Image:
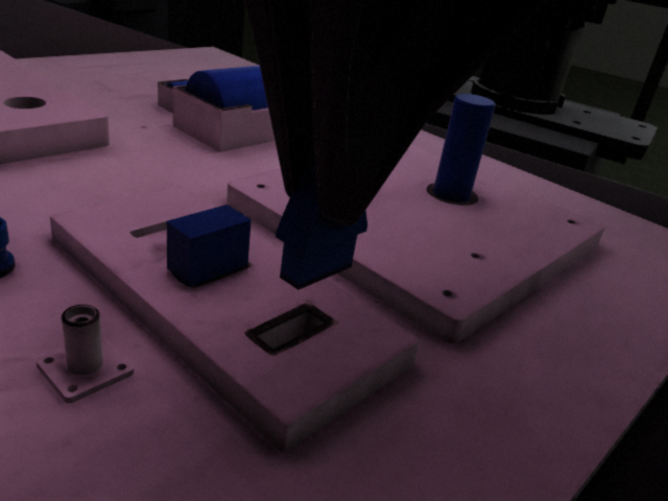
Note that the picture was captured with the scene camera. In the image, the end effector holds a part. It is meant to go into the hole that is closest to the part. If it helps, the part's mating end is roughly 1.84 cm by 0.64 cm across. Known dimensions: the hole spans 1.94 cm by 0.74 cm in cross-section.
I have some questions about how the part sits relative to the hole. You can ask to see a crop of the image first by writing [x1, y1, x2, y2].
[180, 170, 420, 410]
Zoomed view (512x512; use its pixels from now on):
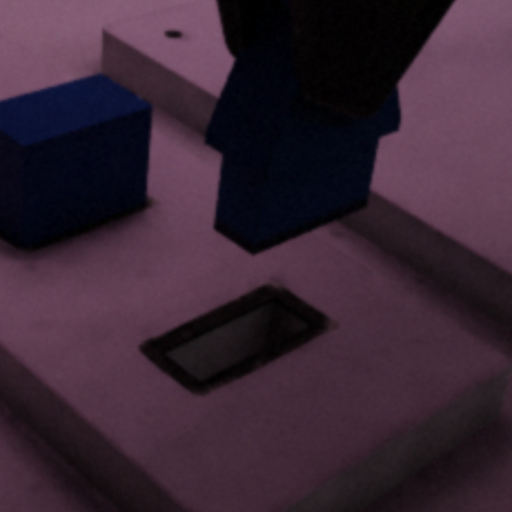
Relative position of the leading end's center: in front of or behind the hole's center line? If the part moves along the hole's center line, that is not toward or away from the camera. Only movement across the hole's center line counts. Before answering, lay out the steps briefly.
Leading end at (292, 217), hole at (239, 336)
Gap along the axis ≈ 22.1 mm
Pushed straight in, it lands at (271, 370)
Its miss has a component of 29.7 px toward the viewer
Scale that way ≈ 5.05 px/mm
Offset = 29.7 / 5.05 = 5.9 mm
=> in front
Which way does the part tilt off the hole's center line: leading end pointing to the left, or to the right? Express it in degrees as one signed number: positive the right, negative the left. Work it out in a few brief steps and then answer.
Leading end at (292, 217)
10 mm back along its center line: (304, 139)
If it were straight, that would be at (303, 140)
The difference has a component of 1.1 px to the right
At about 9.15 px/mm, that's 1.1 / 9.15 = 0.1 mm
Its upper end leans asin(0.1 / 10) = 1° that way, so its leading end points to the left
=> -1
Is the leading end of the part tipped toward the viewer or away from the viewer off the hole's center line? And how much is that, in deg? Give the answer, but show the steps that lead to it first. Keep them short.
If it were straight, the part would be seen about 58° from end-on
It's seen about 59° from end-on
Its upper end leans 59 - 58 = 1° away from the viewer, so its leading end points toward the viewer
=> toward, 1 degree
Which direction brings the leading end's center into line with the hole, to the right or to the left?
left
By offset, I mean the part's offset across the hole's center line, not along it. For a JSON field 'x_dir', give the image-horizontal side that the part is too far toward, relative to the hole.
right
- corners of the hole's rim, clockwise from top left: (160, 350), (274, 296), (314, 323), (200, 382)
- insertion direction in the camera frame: [-0.13, 0.86, 0.49]
